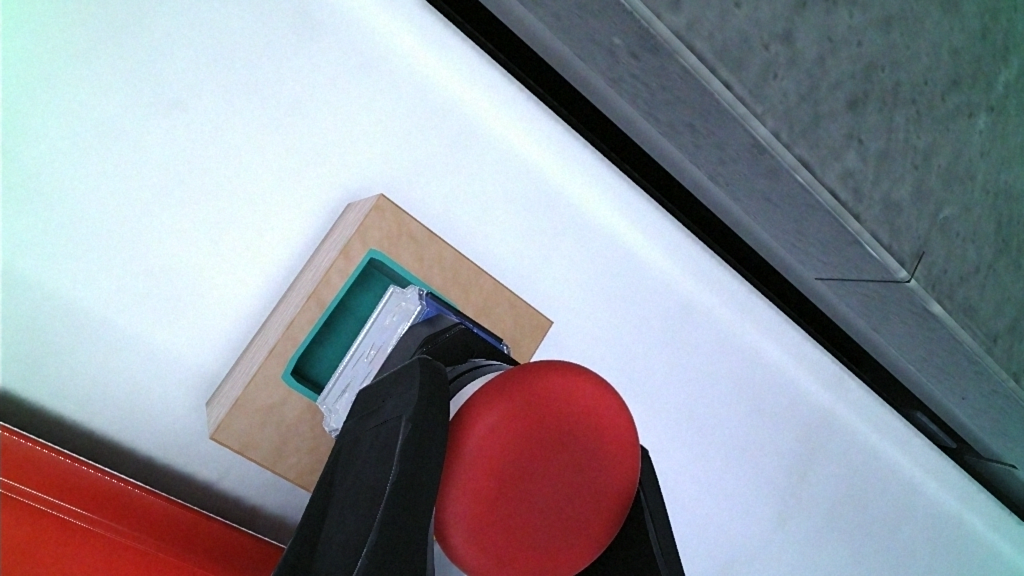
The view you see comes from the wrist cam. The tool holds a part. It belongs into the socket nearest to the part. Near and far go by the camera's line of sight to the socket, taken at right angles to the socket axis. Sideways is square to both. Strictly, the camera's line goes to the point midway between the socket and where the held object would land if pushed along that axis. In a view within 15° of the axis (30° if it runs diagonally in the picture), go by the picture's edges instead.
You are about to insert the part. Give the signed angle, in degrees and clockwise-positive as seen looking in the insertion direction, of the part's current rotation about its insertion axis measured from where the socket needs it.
-3°
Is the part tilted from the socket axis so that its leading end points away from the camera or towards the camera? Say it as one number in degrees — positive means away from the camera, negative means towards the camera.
-6
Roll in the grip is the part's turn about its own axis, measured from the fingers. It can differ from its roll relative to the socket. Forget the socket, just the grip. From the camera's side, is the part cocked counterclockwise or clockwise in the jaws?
clockwise
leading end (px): (400, 369)
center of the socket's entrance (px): (375, 343)
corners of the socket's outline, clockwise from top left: (370, 253), (456, 314), (379, 432), (285, 376)
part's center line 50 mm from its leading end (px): (486, 436)
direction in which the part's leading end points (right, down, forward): [-0.46, -0.15, 0.88]
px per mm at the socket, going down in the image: 3.5
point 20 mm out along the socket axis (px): (393, 352)
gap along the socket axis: 34 mm
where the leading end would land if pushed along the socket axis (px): (369, 352)
